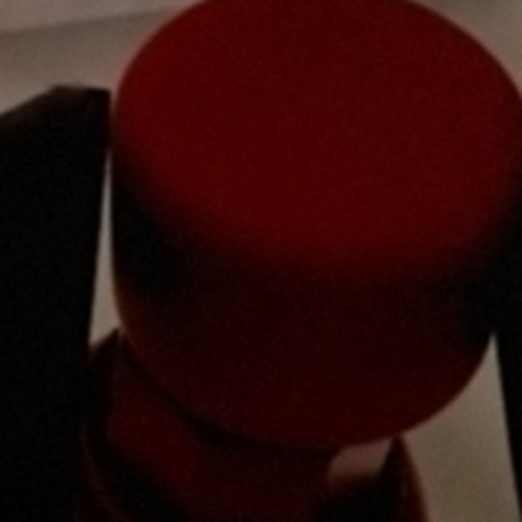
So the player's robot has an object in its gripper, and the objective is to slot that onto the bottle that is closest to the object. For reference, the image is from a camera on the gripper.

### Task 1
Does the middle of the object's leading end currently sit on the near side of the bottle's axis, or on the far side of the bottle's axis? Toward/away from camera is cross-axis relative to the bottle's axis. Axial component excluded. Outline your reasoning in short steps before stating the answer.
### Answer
Bottom at (300, 277), bottle at (269, 314)
Gap along the axis ≈ 3.4 mm
Pushed straight on, it lands at (293, 301)
Its miss has a component of 19.6 px to the far side
Scale that way ≈ 10.09 px/mm
Offset = 19.6 / 10.09 = 1.9 mm
So: far side
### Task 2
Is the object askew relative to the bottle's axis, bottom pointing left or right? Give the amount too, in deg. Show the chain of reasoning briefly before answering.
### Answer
Bottom at (300, 277)
20 mm back along its center line: (324, 103)
If it were straight, that would be at (349, 107)
The difference has a component of 25.4 px left
At about 14.41 px/mm, that's 25.4 / 14.41 = 1.8 mm
Its top leans asin(1.8 / 20) = 5° that way, so its bottom points right
So: right, 5°
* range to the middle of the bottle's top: 10.9 cm
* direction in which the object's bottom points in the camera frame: [0.00, 0.77, 0.64]
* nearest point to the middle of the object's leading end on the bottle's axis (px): (276, 290)
